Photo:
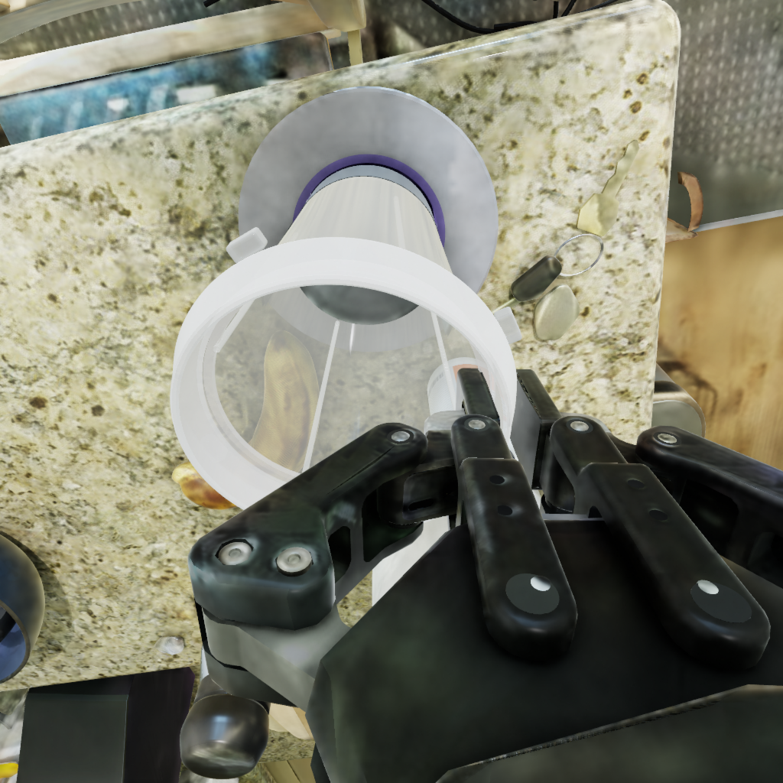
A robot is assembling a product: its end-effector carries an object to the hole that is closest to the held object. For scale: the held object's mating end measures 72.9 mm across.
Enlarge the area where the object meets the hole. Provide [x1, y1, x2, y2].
[170, 0, 580, 410]
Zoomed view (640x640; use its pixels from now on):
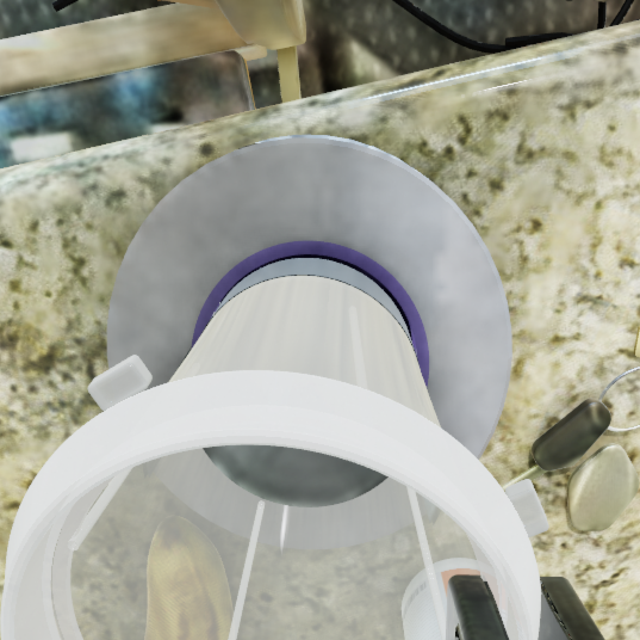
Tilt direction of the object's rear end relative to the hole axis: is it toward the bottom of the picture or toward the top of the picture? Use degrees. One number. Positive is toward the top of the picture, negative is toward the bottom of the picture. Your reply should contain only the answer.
-6
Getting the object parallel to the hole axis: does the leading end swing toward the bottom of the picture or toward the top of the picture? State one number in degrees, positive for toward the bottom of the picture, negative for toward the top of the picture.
6
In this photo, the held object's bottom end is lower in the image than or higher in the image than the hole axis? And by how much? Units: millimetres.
3.1 mm higher
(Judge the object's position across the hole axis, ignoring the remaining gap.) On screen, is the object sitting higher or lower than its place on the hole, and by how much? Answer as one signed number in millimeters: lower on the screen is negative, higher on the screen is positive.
+3.1 mm
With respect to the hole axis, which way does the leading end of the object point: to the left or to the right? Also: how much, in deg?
1 deg right
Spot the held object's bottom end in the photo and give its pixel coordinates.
(309, 366)
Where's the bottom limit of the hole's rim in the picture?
(312, 471)
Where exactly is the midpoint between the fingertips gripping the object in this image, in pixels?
(504, 620)
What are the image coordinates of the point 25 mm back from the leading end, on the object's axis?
(306, 394)
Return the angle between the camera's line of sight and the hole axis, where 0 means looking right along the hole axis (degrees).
15
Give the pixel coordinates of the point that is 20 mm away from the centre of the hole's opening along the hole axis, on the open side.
(309, 386)
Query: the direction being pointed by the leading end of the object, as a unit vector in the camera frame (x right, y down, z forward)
[0.01, -0.60, 0.80]
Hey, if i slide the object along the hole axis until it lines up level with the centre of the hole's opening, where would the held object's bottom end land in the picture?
(310, 361)
